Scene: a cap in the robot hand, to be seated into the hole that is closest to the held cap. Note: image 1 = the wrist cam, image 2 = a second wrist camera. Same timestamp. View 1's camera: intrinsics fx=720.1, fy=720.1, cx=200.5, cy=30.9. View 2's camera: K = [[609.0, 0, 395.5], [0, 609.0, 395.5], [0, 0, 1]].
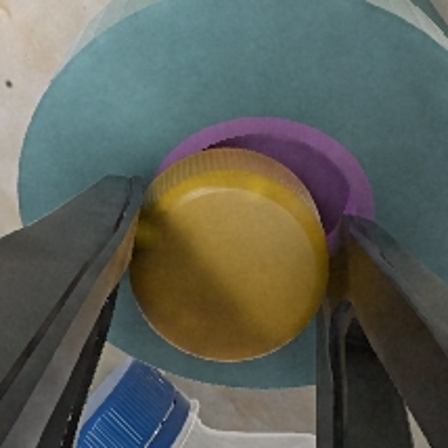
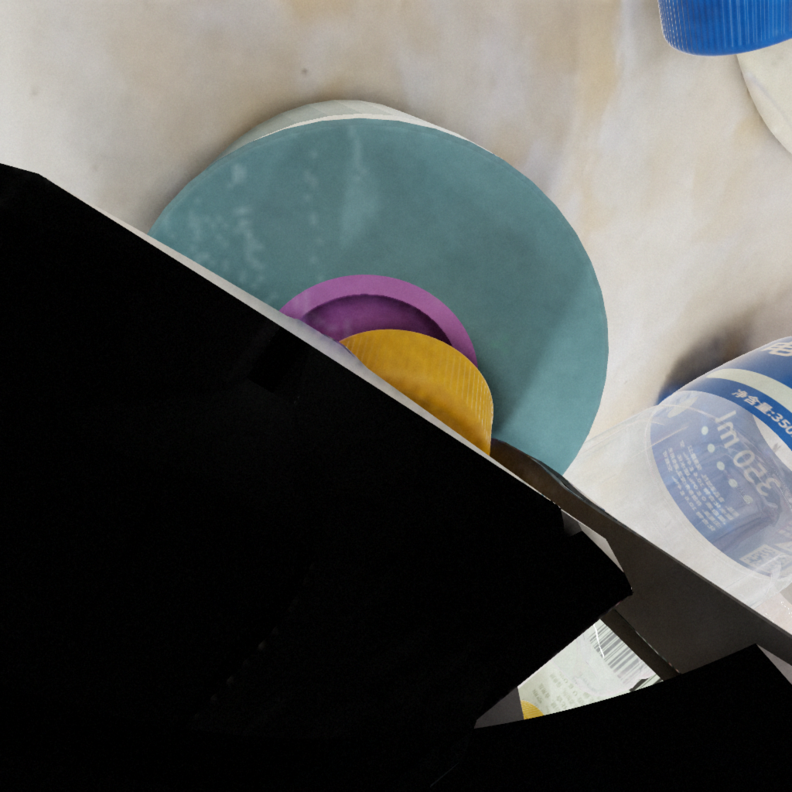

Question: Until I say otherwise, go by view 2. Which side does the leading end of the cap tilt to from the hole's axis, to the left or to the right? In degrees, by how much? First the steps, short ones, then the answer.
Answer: Leading end at [398, 407]
10 mm back along its center line: [388, 451]
If it were straight, that would be at [400, 440]
The difference has a component of 11.4 px to the left
At about 6.89 px/mm, that's 11.4 / 6.89 = 1.7 mm
Its rear end leans asin(1.7 / 10) = 10° that way, so its leading end points to the right
Final answer: 10° right

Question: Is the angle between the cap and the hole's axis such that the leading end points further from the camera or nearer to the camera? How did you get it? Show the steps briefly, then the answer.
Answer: If it were straight, the cap would be seen about 28° from end-on
It's seen about 41° from end-on
Its rear end leans 41 - 28 = 13° further from the camera, so its leading end points nearer to the camera
Final answer: Nearer

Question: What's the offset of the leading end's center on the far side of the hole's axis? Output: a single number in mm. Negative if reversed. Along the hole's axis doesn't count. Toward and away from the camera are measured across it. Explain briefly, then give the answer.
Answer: View 2: leading end at [398, 407], hole at [366, 384]
View 1: leading end at [226, 239], hole at [259, 215]
Let g be the gap along the axis, d the offset away from view 2's camera, and s the offset to the right in view 2
s ≈ 5.1 mm
In view 2 it looks 3.5 mm out along the axis: 0.44 g + 0.9 d - 0.05 s = 3.5
In view 1 it looks 3.5 mm out along the axis: 0.61 g - 0.73 d + 0.29 s = 3.5
Solving: g = 5.2 mm, d = 1.6 mm
Final answer: 1.6

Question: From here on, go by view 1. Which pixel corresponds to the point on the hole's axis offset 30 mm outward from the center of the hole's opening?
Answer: [265, 367]

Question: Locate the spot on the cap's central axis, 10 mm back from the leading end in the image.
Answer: [229, 268]

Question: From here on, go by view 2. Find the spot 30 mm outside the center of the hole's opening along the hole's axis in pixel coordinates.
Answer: [362, 493]

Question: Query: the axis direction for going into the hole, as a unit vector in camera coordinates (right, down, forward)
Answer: [-0.03, -0.45, 0.89]

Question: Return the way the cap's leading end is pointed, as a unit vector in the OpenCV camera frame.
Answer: [0.14, -0.63, 0.76]

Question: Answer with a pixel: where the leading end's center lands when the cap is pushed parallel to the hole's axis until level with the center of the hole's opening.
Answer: [397, 392]

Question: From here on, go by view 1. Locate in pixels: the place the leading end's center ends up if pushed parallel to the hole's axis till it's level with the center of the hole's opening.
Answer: [227, 218]
